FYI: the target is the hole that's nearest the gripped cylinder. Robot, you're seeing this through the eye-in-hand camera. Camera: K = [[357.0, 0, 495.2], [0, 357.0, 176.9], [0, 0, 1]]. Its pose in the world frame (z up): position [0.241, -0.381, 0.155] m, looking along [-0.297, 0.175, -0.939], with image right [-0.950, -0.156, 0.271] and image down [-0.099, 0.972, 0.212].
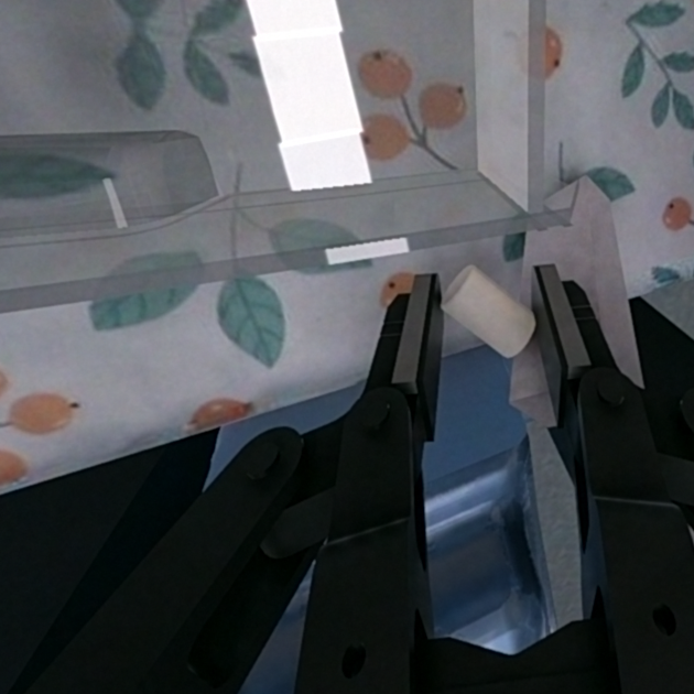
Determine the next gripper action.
Swing the gripped cylinder's tail end 14° towards the camera, pivoting on its leading end. Shift the gripped cylinder 5.7 mm up in the image. Then slide it straight in.
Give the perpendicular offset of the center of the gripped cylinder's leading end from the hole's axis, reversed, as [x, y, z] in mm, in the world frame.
[-3.1, -4.5, -1.6]
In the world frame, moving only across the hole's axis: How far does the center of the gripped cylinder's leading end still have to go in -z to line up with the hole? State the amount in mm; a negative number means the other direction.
1.6
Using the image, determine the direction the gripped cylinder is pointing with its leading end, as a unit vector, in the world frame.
[-0.82, 0.52, 0.23]
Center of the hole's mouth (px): (547, 333)
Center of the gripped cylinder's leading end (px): (520, 334)
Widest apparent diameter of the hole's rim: 54 px
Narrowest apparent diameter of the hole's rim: 36 px
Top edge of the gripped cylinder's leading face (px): (534, 313)
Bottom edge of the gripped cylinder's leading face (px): (505, 357)
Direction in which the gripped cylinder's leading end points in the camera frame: [0.76, 0.64, 0.12]
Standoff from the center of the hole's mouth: 9.5 mm
